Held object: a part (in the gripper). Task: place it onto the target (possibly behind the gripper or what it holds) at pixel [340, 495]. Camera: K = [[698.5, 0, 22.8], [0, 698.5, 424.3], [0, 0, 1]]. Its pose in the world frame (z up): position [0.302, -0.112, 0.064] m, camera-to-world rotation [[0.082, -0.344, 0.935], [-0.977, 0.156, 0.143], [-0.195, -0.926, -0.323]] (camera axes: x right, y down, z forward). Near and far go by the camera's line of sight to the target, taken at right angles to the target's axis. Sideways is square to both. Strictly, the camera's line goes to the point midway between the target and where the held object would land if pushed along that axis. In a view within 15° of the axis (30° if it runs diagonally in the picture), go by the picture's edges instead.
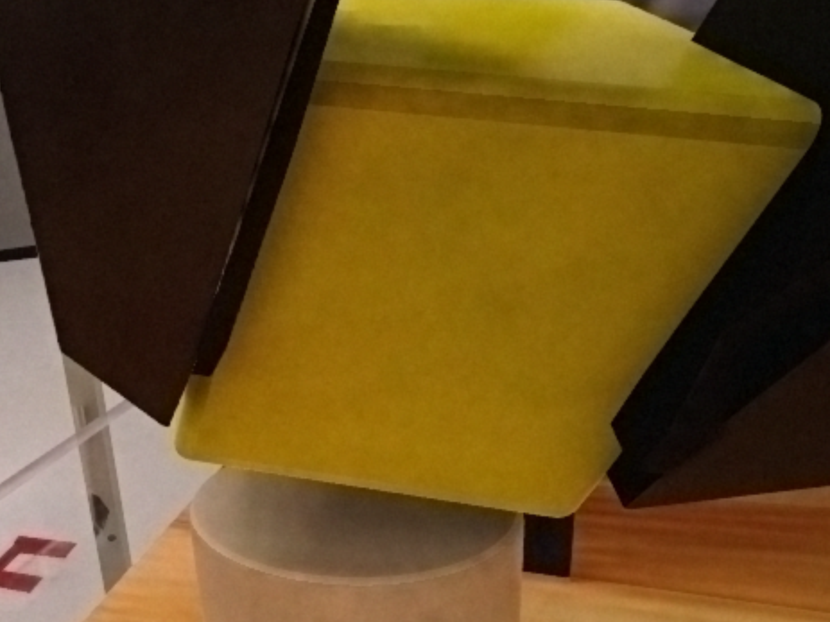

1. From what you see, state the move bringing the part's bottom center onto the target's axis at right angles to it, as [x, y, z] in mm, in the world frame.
[-0.4, 0.4, 0.0]

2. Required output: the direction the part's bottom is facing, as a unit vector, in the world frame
[0.36, 0.24, -0.90]

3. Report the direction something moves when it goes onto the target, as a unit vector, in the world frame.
[0.00, 0.00, -1.00]

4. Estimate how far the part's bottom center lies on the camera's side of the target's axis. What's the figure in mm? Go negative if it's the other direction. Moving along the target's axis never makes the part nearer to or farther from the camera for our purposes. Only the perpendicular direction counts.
-1

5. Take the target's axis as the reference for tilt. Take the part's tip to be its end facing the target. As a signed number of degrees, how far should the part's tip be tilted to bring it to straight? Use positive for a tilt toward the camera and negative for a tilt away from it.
+16.6°

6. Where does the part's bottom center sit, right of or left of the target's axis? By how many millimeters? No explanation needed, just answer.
0 mm

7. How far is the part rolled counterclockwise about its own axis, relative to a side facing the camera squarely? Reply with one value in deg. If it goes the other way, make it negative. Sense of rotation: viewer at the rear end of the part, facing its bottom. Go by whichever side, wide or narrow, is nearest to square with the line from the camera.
19.3

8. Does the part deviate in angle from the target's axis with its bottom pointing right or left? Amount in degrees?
19.6° left

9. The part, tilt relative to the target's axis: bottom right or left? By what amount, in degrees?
19.6° left

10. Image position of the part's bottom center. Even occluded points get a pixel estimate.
[337, 379]

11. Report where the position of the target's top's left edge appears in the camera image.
[188, 496]

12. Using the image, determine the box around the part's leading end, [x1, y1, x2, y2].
[170, 279, 572, 529]

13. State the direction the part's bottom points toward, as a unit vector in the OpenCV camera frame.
[-0.03, 0.75, 0.66]

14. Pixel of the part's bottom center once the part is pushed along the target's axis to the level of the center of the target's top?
[343, 492]

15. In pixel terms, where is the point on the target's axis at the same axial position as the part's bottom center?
[334, 381]
